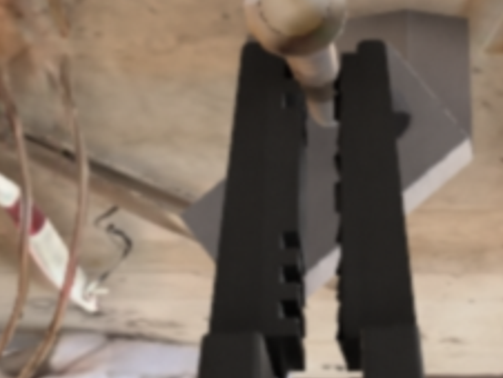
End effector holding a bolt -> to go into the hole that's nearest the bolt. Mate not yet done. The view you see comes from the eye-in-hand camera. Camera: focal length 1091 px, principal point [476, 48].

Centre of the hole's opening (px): [381, 114]
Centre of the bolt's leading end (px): [329, 111]
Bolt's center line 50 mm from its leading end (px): [315, 68]
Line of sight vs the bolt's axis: 7°
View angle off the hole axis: 9°
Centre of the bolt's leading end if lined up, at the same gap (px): [376, 108]
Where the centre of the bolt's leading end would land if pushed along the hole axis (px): [335, 116]
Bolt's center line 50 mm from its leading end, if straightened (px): [271, 58]
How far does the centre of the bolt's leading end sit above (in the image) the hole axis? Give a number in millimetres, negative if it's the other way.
0
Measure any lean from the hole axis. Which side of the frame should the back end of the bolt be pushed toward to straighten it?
Left
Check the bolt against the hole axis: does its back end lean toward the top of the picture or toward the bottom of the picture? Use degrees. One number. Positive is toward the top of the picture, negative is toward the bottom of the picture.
-1
